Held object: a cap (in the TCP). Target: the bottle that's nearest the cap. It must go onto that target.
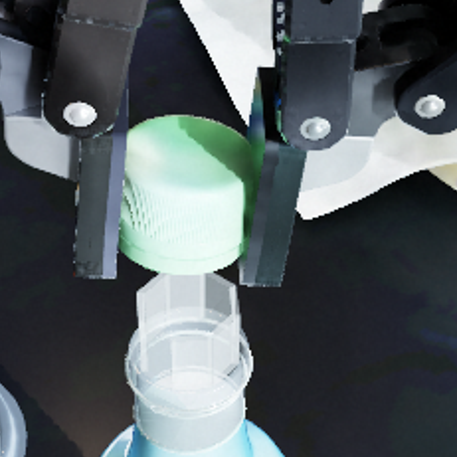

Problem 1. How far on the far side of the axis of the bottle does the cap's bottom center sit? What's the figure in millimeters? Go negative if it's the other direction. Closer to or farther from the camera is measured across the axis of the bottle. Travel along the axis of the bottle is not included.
+1.6
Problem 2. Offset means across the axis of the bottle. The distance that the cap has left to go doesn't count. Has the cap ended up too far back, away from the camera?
Yes
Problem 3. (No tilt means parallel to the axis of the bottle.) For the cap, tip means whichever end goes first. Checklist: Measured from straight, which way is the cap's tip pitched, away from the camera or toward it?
The tip is pitched 6° toward the camera.
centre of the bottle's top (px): [188, 303]
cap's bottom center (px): [180, 232]
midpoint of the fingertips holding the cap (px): [178, 245]
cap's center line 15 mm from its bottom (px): [186, 168]
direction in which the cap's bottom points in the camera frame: [-0.21, 0.78, 0.60]
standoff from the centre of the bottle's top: 18.1 mm
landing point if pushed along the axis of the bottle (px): [181, 298]
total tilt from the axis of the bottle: 8 degrees
